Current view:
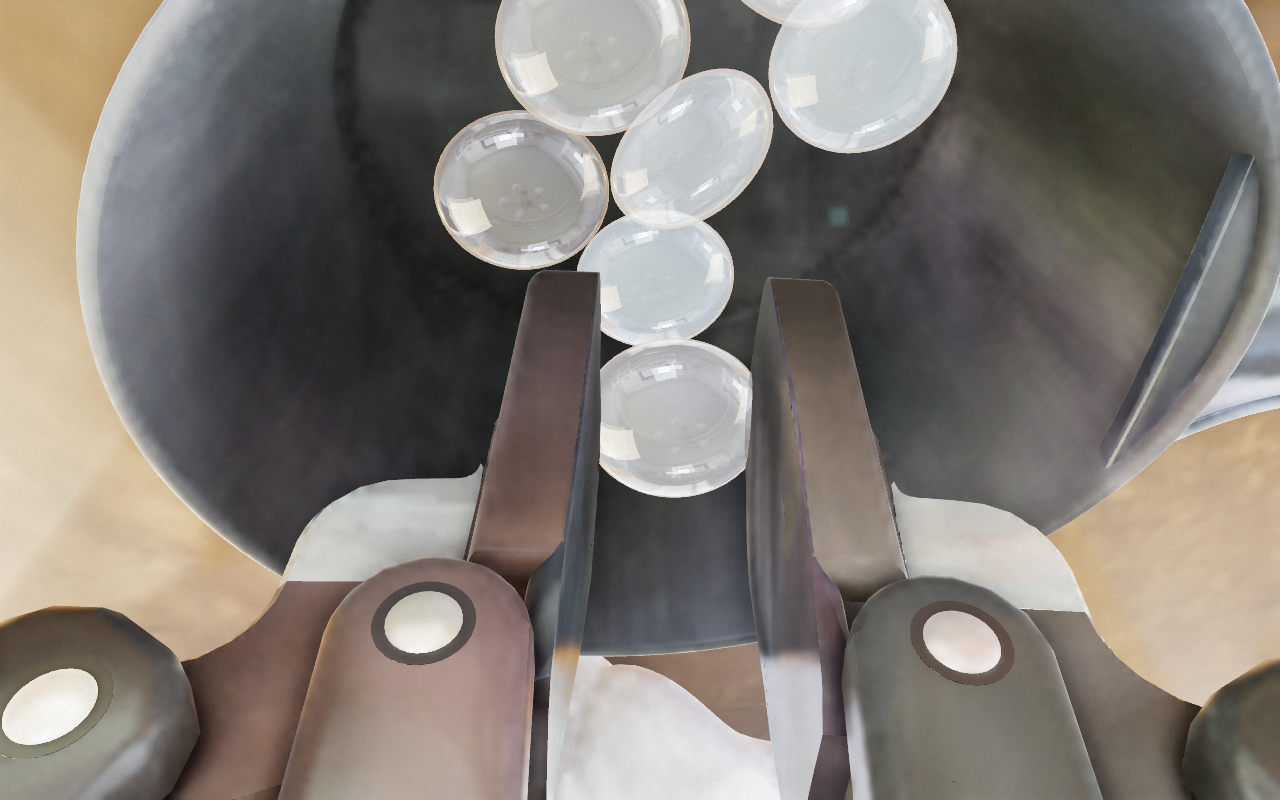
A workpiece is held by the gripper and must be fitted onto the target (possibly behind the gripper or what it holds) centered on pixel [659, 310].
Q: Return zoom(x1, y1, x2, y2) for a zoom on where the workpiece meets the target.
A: zoom(520, 210, 810, 500)
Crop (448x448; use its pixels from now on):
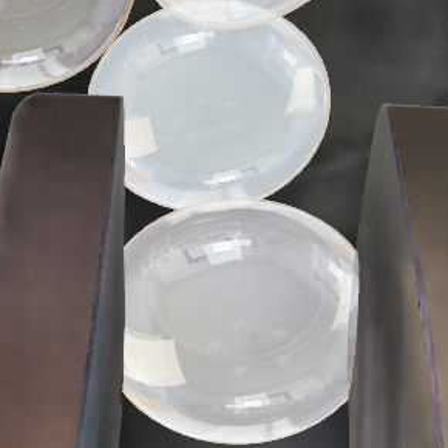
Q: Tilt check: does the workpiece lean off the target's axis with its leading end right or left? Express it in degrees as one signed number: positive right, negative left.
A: 5
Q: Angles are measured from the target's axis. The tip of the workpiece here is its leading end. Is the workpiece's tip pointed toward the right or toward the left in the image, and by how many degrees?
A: Toward the right, 5°
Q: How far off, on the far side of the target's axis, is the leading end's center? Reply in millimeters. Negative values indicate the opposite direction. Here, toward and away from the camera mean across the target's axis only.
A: 0.1
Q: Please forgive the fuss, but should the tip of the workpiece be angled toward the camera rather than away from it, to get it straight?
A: Yes
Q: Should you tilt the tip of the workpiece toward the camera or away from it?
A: toward
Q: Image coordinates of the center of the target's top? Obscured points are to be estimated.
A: [216, 155]
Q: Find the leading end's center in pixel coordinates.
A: [237, 293]
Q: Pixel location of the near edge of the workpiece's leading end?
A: [223, 185]
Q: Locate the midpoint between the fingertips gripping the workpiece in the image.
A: [244, 232]
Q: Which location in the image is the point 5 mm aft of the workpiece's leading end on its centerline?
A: [238, 339]
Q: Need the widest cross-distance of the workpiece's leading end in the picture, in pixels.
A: 259 px
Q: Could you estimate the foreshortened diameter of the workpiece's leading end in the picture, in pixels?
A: 205 px
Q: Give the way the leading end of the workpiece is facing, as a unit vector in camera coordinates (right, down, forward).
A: [0.02, -0.61, 0.79]
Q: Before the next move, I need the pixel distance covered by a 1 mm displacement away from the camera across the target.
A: 10.0
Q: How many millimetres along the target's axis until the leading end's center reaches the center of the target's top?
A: 14.5 mm
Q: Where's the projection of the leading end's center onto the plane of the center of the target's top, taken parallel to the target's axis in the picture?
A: [216, 156]
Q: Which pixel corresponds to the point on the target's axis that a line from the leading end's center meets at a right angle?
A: [237, 292]
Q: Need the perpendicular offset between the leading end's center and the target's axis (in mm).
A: 0.1 mm
